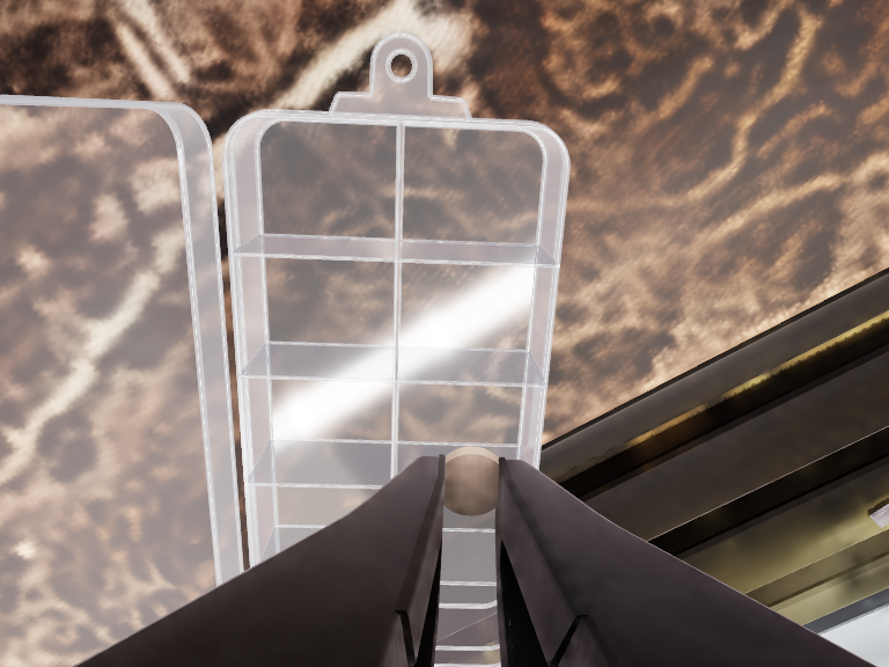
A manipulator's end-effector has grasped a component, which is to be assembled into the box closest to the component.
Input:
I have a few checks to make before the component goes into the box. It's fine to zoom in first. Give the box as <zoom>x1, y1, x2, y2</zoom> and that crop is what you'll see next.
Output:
<zoom>290, 280, 560, 550</zoom>
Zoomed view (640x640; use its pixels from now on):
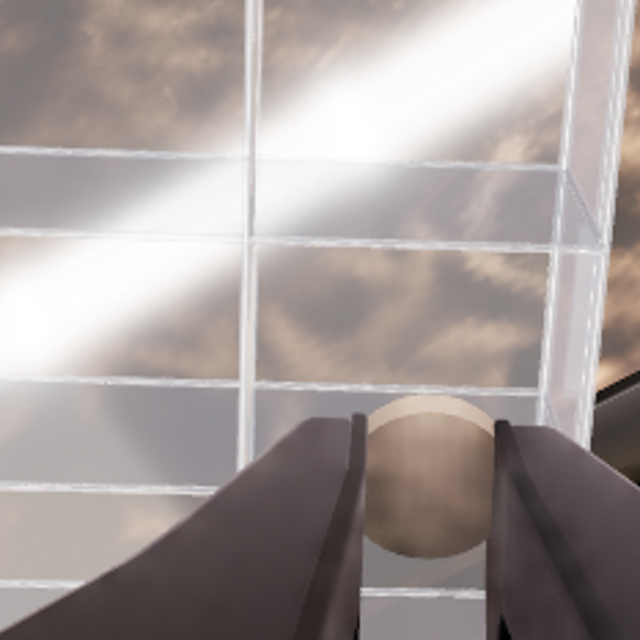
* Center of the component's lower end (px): (427, 458)
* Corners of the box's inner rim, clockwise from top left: (249, 243), (600, 253), (575, 495), (245, 487)

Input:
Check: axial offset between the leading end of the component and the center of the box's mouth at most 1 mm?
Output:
No
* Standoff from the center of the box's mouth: 23.3 mm
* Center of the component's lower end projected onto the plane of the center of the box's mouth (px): (410, 313)

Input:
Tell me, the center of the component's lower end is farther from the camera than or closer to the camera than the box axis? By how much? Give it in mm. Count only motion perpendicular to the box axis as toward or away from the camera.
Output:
5.9 mm closer

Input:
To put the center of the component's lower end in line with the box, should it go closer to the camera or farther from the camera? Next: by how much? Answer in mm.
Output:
5.9 mm farther

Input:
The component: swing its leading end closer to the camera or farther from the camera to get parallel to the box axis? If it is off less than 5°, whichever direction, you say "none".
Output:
none
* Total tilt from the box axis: 1.6°
